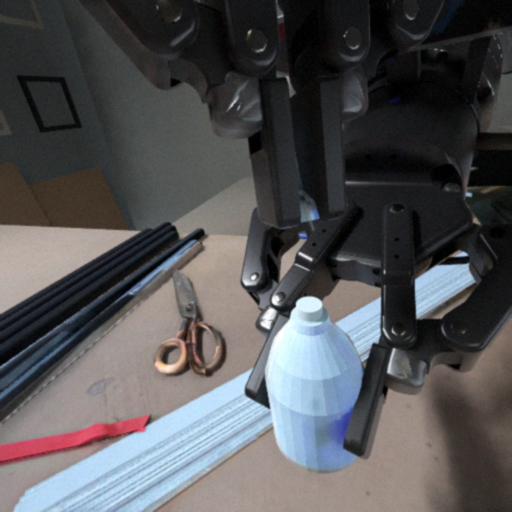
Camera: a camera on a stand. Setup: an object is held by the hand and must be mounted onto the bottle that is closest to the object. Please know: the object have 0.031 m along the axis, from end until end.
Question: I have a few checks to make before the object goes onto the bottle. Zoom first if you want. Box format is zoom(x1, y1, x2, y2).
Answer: zoom(190, 180, 340, 330)
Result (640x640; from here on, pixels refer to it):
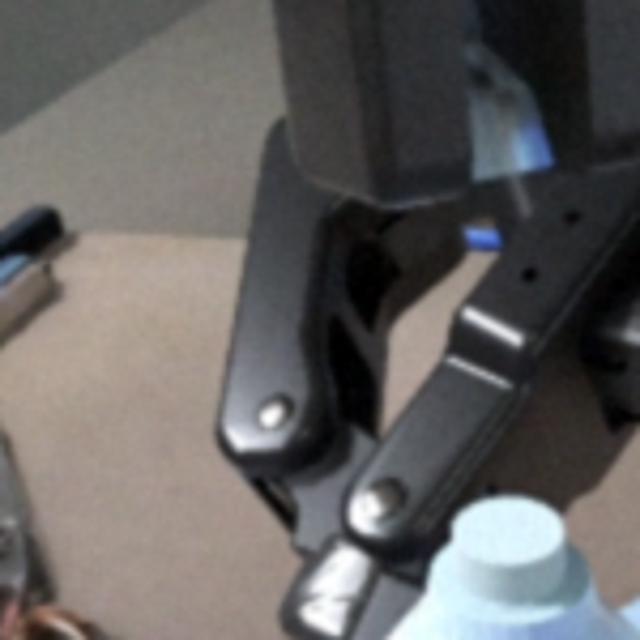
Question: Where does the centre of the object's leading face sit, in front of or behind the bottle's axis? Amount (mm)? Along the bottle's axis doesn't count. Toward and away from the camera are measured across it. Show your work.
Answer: Lower end at (471, 181), bottle at (507, 529)
Gap along the axis ≈ 28.2 mm
Pushed straight on, it lands at (489, 491)
Its miss has a component of 38.6 px away from the viewer
Scale that way ≈ 7.17 px/mm
Offset = 38.6 / 7.17 = 5.4 mm
=> behind, 5.4 mm
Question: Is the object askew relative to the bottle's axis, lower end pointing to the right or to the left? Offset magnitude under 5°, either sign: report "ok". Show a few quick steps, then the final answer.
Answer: Lower end at (471, 181)
10 mm back along its center line: (446, 48)
If it were straight, that would be at (463, 50)
The difference has a component of 17.5 px to the left
At about 13.91 px/mm, that's 17.5 / 13.91 = 1.3 mm
Its top leans asin(1.3 / 10) = 7° that way, so its lower end points to the right
=> right
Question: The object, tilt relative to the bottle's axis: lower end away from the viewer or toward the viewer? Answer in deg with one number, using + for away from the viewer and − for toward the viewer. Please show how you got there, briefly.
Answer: If it were straight, the object would be seen about 69° from end-on
It's seen about 90° from end-on
Its top leans 90 - 69 = 21° away from the viewer, so its lower end points toward the viewer
=> -21
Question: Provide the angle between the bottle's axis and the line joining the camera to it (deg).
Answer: 53°
